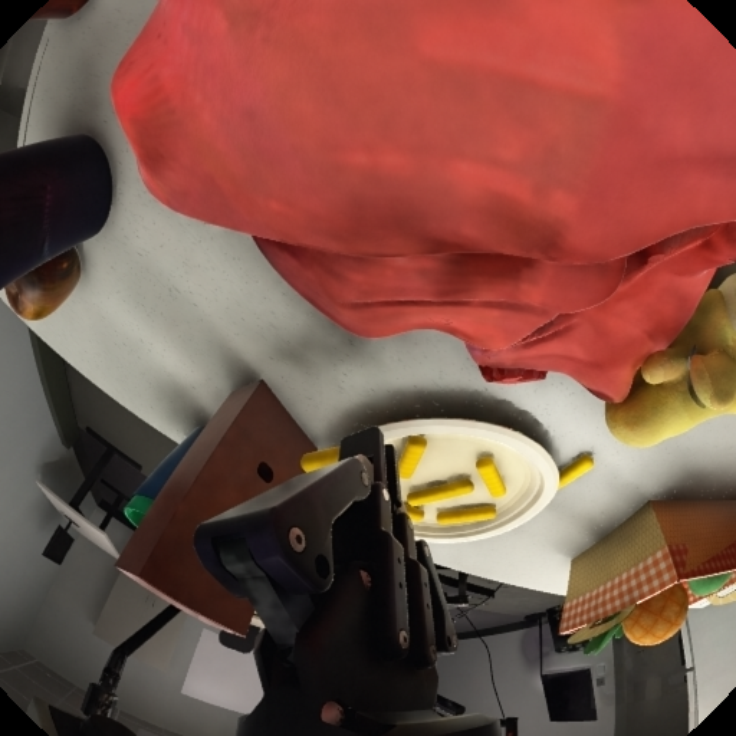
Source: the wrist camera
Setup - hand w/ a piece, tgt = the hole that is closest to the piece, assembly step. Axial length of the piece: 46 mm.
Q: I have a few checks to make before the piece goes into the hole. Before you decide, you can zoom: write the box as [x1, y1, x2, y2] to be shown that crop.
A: [250, 400, 400, 550]
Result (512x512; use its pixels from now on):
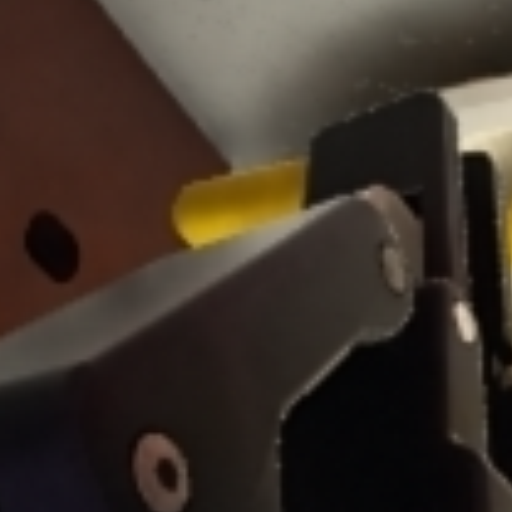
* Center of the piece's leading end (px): (188, 223)
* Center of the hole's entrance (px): (53, 247)
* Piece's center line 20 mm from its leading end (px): (290, 201)
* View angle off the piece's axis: 53 deg
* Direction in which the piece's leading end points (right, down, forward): [-0.87, 0.31, 0.37]
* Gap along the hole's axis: 27.1 mm
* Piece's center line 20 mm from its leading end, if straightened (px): (289, 204)
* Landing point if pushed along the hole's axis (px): (70, 243)
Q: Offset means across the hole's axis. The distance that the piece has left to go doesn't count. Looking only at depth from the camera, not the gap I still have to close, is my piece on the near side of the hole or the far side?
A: It's on the far side.
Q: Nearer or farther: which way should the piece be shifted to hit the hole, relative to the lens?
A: Nearer
